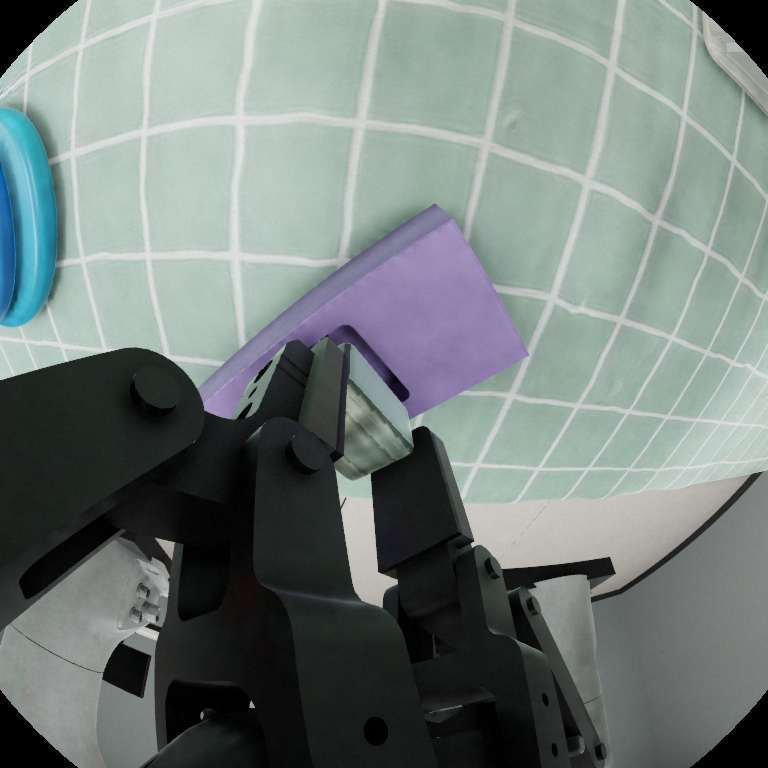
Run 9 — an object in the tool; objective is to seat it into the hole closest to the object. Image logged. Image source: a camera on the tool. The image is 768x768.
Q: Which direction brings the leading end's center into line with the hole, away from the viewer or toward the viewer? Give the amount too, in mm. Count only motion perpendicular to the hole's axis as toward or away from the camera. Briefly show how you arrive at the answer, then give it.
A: Leading end at (350, 394), hole at (350, 380)
Gap along the axis ≈ 4.0 mm
Pushed straight in, it lands at (351, 385)
Its miss has a component of 5.1 px away from the viewer
Scale that way ≈ 2.62 px/mm
Offset = 5.1 / 2.62 = 1.9 mm
Answer: 1.9 mm toward

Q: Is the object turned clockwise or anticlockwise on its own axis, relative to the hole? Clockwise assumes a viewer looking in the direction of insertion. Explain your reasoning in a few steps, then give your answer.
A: Across its leading end, its midline runs from (321, 411) to (381, 375)
Matched to the hole, that would run from (322, 412) to (380, 374)
So it's rolled about 2° clockwise
Answer: Clockwise

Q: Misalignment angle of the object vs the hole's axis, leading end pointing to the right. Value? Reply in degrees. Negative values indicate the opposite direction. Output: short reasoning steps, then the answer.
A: Leading end at (350, 394)
10 mm back along its center line: (349, 416)
If it were straight, that would be at (347, 417)
The difference has a component of 1.8 px to the right
At about 3.68 px/mm, that's 1.8 / 3.68 = 0.5 mm
Its rear end leans asin(0.5 / 10) = 3° that way, so its leading end points to the left
Answer: -3

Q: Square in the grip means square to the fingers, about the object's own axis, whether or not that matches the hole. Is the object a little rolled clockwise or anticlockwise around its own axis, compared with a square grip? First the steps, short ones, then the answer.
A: Across its leading end, its midline runs from (321, 411) to (381, 375)
Square in the fingers, that would run from (325, 414) to (377, 372)
So it's rolled about 8° clockwise
Answer: Clockwise

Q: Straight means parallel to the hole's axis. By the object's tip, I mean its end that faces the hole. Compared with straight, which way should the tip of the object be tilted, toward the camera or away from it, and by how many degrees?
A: Toward the camera, 3°

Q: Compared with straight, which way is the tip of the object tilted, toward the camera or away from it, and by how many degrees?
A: Away from the camera, 3°
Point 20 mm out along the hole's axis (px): (345, 428)
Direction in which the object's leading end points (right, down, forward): [-0.06, -0.57, 0.82]
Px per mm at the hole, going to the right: 3.3
